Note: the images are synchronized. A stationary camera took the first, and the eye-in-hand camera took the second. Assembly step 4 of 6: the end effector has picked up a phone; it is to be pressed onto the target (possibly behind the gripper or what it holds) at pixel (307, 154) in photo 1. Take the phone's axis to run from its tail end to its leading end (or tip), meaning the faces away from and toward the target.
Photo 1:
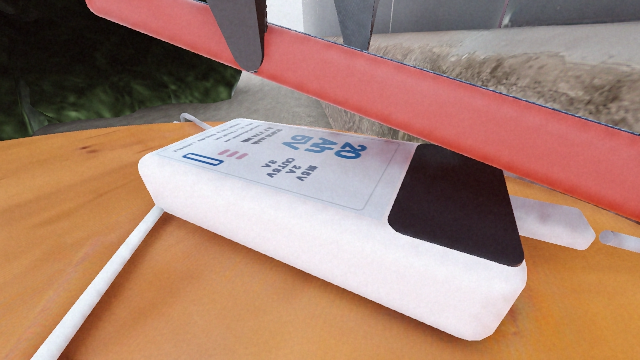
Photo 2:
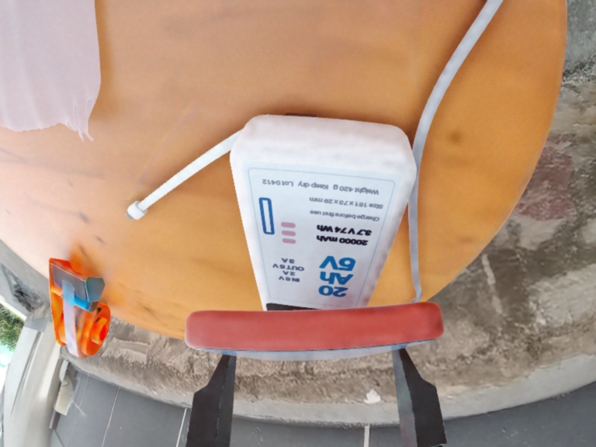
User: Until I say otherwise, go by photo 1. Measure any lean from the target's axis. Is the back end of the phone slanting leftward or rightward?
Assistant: It slants rightward.

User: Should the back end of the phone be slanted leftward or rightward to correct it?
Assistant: It should be slanted leftward.

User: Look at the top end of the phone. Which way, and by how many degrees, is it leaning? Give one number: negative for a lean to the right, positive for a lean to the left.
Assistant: -17°

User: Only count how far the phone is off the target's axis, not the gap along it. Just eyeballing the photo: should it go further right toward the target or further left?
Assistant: It should go further left.

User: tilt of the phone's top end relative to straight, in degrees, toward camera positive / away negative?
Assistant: -2°

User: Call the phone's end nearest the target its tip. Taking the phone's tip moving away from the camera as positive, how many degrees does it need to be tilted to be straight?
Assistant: 2°

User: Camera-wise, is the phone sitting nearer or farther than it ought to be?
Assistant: nearer

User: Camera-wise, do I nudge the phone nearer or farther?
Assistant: farther

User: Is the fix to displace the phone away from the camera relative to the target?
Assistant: Yes
